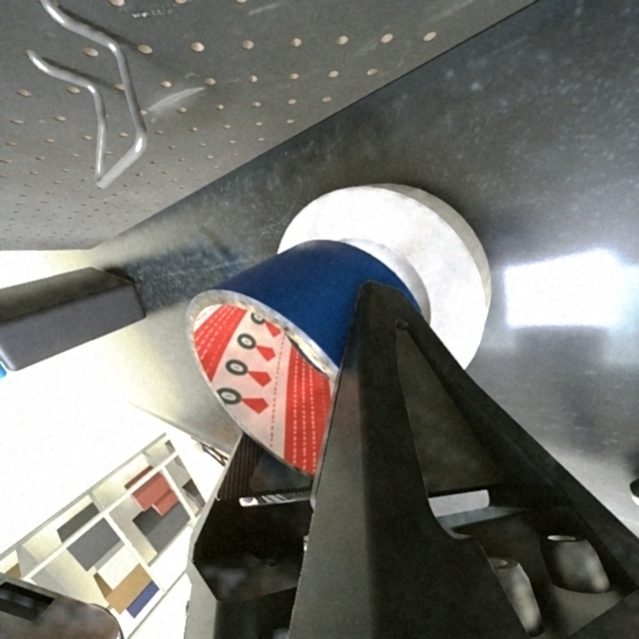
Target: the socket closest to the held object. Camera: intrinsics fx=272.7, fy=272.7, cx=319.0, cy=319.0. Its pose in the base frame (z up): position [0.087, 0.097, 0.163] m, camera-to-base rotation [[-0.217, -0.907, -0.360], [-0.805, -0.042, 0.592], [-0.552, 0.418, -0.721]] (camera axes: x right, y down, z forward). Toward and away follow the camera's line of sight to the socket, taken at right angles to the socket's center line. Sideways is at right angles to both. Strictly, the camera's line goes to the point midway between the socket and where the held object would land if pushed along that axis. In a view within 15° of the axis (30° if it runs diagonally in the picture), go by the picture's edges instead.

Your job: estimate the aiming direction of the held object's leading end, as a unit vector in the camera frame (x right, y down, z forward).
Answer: [0.56, -0.49, 0.67]
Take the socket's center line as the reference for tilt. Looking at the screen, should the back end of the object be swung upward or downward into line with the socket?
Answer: upward
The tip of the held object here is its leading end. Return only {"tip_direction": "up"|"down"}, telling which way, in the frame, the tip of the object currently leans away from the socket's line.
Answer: {"tip_direction": "up"}
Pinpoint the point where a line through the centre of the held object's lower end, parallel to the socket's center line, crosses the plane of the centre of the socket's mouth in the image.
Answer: [372, 297]
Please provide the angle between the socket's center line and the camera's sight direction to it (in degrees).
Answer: 36
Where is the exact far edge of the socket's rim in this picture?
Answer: [321, 340]
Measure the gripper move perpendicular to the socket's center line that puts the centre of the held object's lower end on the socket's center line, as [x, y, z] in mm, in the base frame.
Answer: [-7.0, 10.5, 0.0]
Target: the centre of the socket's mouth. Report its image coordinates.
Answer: [357, 308]
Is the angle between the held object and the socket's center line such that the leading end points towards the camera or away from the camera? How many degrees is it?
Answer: 4 degrees towards
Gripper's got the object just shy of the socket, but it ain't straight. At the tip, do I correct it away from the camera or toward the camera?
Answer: Away
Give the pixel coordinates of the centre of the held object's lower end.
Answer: [336, 328]
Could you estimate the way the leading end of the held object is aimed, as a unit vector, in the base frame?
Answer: [0.08, -0.03, -1.00]
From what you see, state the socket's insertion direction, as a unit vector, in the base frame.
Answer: [0.00, 0.00, -1.00]
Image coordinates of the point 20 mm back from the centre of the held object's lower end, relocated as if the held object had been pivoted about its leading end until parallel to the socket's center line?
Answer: [312, 349]
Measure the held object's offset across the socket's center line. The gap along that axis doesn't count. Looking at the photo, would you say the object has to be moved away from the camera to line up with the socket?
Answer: Yes
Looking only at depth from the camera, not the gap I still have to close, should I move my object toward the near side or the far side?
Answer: Toward the far side.
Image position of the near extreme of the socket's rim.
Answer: [409, 263]
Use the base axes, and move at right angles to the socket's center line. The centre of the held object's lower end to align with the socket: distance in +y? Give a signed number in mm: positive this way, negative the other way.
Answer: 11
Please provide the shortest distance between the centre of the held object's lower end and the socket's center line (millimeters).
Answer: 13
